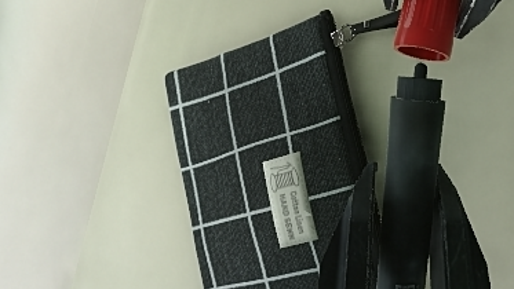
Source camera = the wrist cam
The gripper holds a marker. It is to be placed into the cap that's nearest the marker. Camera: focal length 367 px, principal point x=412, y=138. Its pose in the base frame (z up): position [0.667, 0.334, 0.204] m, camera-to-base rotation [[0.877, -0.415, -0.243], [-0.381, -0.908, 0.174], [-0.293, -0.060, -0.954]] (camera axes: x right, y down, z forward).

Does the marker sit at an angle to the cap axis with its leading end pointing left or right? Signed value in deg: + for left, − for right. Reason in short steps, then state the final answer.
Leading end at x=421, y=62
50 mm back along its center line: x=408, y=202
If it were straight, that would be at x=392, y=207
The difference has a component of 15.0 px right
At about 2.86 px/mm, that's 15.0 / 2.86 = 5.2 mm
Its rear end leans asin(5.2 / 50) = 6° that way, so its leading end points left
Answer: +6

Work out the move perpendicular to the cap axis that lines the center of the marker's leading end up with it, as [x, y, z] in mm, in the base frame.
[-0.4, 0.3, 0.2]

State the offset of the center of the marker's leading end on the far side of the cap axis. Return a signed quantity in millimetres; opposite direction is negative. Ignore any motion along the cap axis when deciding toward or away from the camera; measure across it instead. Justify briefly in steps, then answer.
Leading end at x=421, y=62, cap at x=421, y=53
Gap along the axis ≈ 2.8 mm
Pushed straight in, it lands at x=423, y=54
Its miss has a component of 0.0 px away from the camera
Scale that way ≈ 0.65 px/mm
Offset = 0.0 / 0.65 = 0.0 mm
Answer: 0.0

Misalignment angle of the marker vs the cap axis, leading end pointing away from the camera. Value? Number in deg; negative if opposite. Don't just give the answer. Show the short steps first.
If it were straight, the marker would be seen about 79° from end-on
It's seen about 89° from end-on
Its rear end leans 89 - 79 = 10° away from the camera, so its leading end points toward the camera
Answer: -10

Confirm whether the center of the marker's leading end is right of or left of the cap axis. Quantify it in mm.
0.5 mm right

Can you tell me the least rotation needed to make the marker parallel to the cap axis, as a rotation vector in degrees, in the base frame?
[-9, 7, -3]

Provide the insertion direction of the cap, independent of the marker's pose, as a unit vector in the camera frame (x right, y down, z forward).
[0.19, -0.98, -0.02]

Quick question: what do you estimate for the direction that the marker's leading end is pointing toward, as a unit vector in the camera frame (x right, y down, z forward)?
[0.09, -0.98, -0.19]

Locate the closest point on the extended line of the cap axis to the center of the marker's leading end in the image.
x=420, y=62
